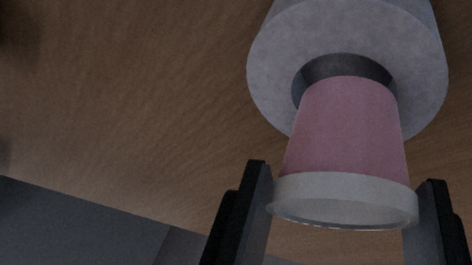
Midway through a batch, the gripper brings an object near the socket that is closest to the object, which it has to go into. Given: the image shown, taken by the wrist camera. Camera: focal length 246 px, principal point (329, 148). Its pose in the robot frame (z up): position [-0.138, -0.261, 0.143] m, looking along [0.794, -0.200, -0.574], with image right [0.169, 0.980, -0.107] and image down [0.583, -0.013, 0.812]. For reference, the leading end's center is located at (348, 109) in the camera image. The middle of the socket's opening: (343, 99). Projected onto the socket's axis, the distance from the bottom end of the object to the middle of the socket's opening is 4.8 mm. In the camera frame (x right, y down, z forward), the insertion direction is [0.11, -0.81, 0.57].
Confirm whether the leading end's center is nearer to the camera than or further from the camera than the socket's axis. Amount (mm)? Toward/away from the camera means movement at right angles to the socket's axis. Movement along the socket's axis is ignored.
0.9 mm further

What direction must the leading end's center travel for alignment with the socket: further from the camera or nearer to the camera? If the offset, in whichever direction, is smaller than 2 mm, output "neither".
neither

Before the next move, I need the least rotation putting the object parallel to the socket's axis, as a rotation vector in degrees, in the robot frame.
[-1, -9, 0]

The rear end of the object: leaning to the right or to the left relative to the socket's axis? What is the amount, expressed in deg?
1 degree right

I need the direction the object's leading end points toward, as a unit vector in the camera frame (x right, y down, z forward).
[0.09, -0.90, 0.44]

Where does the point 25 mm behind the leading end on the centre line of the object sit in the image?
(344, 157)

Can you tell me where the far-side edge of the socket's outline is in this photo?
(340, 132)

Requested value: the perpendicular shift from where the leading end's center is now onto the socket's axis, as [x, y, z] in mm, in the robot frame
[-1.4, -2.5, 0.0]

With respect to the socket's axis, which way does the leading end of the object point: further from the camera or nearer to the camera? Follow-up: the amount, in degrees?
9 degrees nearer

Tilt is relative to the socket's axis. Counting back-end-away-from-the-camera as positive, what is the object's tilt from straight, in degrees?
9 degrees

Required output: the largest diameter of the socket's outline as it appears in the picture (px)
107

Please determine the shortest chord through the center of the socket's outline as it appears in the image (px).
80

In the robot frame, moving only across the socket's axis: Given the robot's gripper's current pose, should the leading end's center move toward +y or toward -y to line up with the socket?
-y

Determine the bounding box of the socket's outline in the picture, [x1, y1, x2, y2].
[290, 52, 397, 133]

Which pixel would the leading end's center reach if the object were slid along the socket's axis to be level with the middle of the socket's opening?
(348, 101)

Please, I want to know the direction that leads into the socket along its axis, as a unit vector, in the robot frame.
[0.00, 0.00, -1.00]
